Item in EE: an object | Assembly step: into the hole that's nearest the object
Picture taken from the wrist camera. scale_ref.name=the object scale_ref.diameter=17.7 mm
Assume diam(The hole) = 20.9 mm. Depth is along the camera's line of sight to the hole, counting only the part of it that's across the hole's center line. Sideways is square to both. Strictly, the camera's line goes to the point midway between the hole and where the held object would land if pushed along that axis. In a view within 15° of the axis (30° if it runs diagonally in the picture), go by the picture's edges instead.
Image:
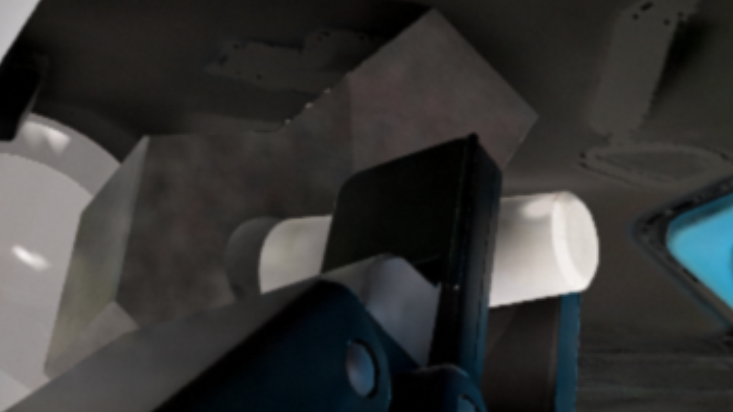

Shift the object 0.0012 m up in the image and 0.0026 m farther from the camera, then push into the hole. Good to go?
Not yet. Swing the object's rear end 25.0° up in the image and 4.9° closer to the camera, pivoting on its leading end. Then make that move, and slide it straight in.
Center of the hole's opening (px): [285, 278]
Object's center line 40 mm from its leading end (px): [547, 244]
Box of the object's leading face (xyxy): [257, 220, 331, 340]
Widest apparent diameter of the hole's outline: 139 px
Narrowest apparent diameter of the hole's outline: 101 px
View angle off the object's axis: 53.0°
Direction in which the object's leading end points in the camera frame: [-0.77, 0.16, 0.62]
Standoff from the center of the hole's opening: 0.0042 m
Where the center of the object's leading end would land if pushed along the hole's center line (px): [280, 292]
